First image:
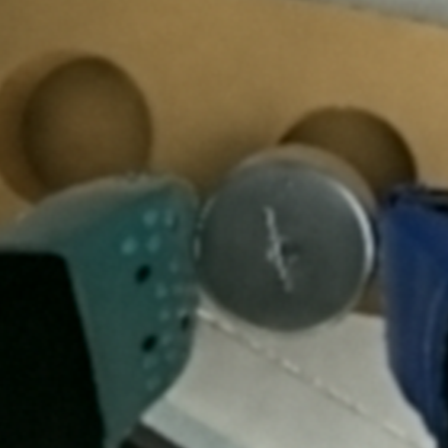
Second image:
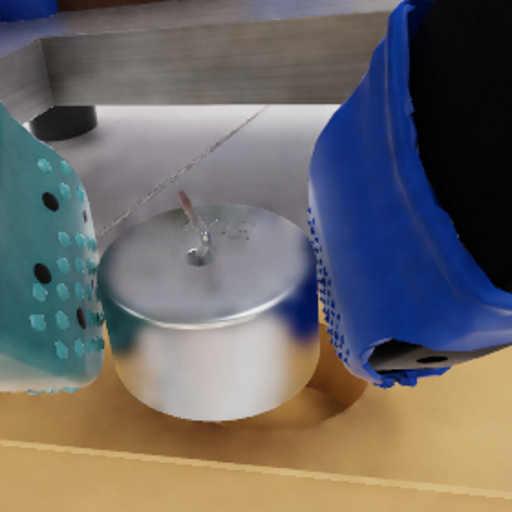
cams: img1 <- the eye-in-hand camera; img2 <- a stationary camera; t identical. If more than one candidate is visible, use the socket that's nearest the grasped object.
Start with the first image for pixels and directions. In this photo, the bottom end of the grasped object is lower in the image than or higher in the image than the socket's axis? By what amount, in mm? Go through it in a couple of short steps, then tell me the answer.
Leading end at [295, 226], socket at [338, 186]
Gap along the axis ≈ 6.7 mm
Pushed straight in, it lands at [300, 222]
Its miss has a component of 35.2 px toward the bottom of the picture
Scale that way ≈ 6.41 px/mm
Offset = 35.2 / 6.41 = 5.5 mm
Final answer: lower, 5.5 mm
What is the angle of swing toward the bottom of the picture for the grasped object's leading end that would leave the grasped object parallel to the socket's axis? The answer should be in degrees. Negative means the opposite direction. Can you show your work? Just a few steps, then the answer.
Leading end at [295, 226]
20 mm back along its center line: [279, 260]
If it were straight, that would be at [279, 243]
The difference has a component of 17.9 px toward the bottom of the picture
At about 7.95 px/mm, that's 17.9 / 7.95 = 2.3 mm
Its back end leans asin(2.3 / 20) = 7° that way, so its leading end points toward the top of the picture
Final answer: 7
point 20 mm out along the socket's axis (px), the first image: [329, 195]
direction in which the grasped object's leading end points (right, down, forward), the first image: [-0.01, -0.15, 0.99]
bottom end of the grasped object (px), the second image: [212, 352]
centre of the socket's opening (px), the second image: [261, 366]
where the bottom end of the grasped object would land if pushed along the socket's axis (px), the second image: [218, 395]
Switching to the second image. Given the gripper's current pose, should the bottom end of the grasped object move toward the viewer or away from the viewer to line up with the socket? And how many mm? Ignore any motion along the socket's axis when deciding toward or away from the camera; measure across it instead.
away, 5.6 mm
